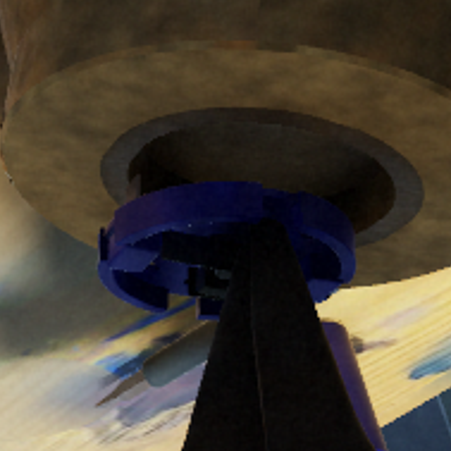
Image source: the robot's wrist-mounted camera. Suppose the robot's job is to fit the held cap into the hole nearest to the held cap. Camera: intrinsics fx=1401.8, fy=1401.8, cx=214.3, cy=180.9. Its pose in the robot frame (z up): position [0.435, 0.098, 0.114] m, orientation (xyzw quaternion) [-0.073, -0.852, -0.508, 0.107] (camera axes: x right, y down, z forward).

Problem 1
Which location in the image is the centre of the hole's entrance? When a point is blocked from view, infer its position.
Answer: (260, 188)
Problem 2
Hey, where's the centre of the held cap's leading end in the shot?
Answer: (225, 198)
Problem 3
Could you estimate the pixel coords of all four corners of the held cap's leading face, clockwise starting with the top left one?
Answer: (137, 173), (322, 208), (308, 221), (125, 187)
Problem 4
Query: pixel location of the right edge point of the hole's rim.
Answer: (394, 202)
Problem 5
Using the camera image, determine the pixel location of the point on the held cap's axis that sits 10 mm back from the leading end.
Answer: (227, 283)
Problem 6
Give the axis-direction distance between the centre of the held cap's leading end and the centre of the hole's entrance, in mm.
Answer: 2.9
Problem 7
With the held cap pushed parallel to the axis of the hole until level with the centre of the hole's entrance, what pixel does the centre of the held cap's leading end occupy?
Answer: (228, 174)
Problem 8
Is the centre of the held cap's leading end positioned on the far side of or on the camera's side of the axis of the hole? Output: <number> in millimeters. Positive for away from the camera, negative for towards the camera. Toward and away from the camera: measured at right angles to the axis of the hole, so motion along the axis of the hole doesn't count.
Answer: -2.7
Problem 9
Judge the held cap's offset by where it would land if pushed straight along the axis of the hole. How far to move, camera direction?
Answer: 2.7 mm away from the camera.
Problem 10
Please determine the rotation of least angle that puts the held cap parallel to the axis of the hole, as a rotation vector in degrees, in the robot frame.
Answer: [-1, 6, 0]
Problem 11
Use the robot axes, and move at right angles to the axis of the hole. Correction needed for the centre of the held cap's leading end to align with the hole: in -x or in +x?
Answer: -x
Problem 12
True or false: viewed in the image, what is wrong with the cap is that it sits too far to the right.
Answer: False
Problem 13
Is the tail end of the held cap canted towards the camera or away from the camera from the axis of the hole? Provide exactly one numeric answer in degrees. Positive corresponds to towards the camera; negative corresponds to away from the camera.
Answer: 1
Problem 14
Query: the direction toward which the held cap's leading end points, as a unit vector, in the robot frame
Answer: [-0.24, -0.01, -0.97]
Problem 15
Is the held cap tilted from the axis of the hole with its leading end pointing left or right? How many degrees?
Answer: 6 deg left
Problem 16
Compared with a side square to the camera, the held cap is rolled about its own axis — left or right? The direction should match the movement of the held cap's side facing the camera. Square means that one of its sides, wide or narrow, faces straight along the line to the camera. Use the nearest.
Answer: Right
